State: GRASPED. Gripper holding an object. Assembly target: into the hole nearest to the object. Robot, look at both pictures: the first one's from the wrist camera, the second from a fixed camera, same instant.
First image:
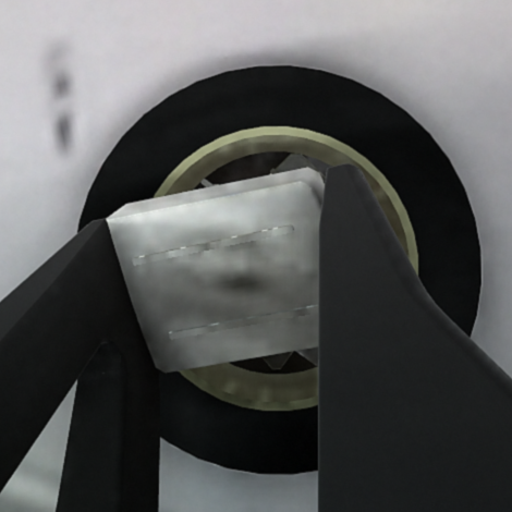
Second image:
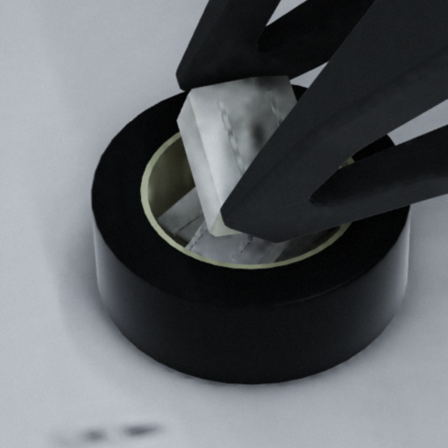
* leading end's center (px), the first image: [248, 256]
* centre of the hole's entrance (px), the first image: [275, 267]
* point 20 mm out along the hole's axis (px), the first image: [274, 274]
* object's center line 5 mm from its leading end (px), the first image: [241, 269]
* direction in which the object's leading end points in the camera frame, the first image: [0.17, -0.24, 0.95]
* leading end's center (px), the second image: [242, 167]
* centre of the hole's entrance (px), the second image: [251, 187]
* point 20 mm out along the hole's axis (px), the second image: [250, 106]
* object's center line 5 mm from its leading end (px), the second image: [250, 150]
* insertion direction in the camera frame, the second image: [-0.02, 0.69, 0.73]
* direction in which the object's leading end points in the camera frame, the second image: [-0.31, 0.57, 0.76]
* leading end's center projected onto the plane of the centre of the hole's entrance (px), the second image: [242, 202]
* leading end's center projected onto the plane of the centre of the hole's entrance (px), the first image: [251, 254]
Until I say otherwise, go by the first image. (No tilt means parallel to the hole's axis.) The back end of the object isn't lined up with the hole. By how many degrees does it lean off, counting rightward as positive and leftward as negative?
-8°
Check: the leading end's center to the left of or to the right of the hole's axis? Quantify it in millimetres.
left, 3.4 mm
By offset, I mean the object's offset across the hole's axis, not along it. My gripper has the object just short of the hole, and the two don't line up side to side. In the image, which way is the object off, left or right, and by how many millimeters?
Left, 3.4 mm
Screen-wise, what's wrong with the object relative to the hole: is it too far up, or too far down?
It's too far up on the screen.
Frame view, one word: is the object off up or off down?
up
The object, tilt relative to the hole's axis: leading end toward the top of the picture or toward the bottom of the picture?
up
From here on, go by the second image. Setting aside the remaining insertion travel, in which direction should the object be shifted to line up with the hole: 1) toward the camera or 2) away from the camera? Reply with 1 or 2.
2
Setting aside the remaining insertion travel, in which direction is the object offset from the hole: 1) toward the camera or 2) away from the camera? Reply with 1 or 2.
1
